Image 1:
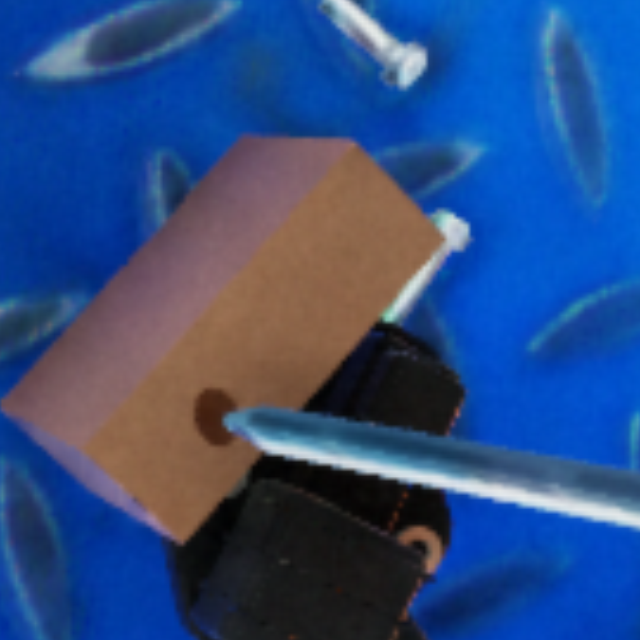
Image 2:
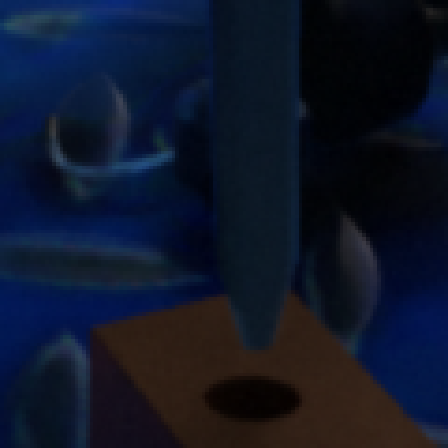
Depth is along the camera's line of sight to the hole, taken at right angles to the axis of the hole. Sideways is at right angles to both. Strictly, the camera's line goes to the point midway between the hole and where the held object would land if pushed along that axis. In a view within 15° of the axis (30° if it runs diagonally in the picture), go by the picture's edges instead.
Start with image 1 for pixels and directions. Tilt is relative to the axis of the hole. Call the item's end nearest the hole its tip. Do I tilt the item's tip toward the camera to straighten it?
No.
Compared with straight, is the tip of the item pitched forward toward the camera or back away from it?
The tip is pitched forward toward the camera.
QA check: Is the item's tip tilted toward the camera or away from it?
The tip is tilted 11° toward the camera.
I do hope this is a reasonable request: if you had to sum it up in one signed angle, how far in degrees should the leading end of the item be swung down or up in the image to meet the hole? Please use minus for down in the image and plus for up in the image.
+4°
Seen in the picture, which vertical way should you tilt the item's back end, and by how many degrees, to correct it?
Down, 4°
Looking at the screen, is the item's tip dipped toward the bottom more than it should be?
Yes
